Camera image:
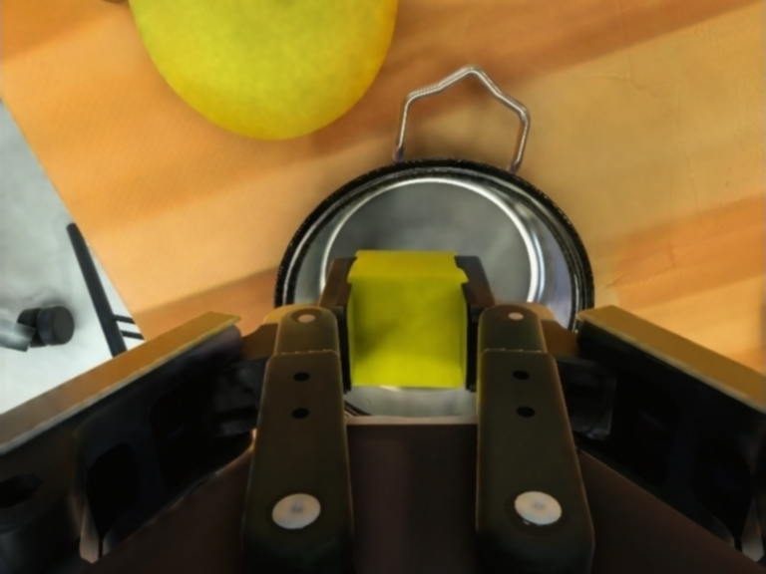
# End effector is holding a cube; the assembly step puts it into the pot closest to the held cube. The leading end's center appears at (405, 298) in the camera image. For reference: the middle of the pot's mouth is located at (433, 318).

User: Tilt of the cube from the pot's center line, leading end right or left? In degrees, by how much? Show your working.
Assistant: Leading end at (405, 298)
20 mm back along its center line: (406, 321)
If it were straight, that would be at (407, 330)
The difference has a component of 0.4 px left
At about 3.81 px/mm, that's 0.4 / 3.81 = 0.1 mm
Its tail end leans asin(0.1 / 20) = 0° that way
Answer: 0°
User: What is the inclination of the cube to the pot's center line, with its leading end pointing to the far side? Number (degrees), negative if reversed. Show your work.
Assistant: If it were straight, the cube would be seen about 25° from end-on
It's seen about 18° from end-on
Its tail end leans 25 - 18 = 7° to the near side, so its leading end points to the far side
Answer: +7
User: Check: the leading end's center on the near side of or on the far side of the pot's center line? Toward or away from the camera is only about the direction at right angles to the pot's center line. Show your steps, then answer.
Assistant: Leading end at (405, 298), pot at (433, 318)
Gap along the axis ≈ 7.1 mm
Pushed straight in, it lands at (404, 288)
Its miss has a component of 33.0 px to the near side
Scale that way ≈ 2.89 px/mm
Offset = 33.0 / 2.89 = 11.4 mm
Answer: near side
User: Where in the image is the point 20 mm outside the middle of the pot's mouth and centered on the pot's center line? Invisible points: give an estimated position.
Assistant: (438, 350)
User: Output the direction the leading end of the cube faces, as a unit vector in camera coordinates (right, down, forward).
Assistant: [0.03, -0.28, 0.96]
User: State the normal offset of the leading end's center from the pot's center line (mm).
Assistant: 13.8
